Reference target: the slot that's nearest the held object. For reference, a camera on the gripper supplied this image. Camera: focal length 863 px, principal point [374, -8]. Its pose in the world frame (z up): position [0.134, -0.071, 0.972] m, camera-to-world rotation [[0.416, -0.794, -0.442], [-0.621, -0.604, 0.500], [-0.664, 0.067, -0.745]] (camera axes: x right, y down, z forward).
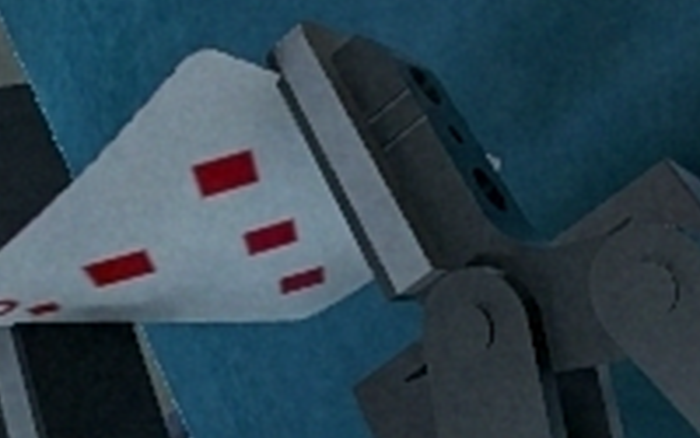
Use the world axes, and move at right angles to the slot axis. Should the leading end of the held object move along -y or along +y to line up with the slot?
-y
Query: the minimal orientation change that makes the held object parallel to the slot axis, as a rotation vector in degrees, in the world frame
[0, 1, 0]
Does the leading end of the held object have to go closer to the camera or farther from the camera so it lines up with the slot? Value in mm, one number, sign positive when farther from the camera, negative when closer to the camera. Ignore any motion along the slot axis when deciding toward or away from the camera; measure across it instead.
-22.5
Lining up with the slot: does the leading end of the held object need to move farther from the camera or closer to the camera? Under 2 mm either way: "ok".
closer
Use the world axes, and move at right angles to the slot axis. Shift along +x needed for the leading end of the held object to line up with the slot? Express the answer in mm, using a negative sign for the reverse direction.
8.7
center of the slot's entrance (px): [518, 309]
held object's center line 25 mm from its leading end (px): [332, 239]
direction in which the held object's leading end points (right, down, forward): [0.52, 0.31, 0.80]
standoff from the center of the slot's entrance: 6.9 mm
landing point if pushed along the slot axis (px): [419, 252]
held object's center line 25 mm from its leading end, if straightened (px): [333, 238]
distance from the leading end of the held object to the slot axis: 24.1 mm
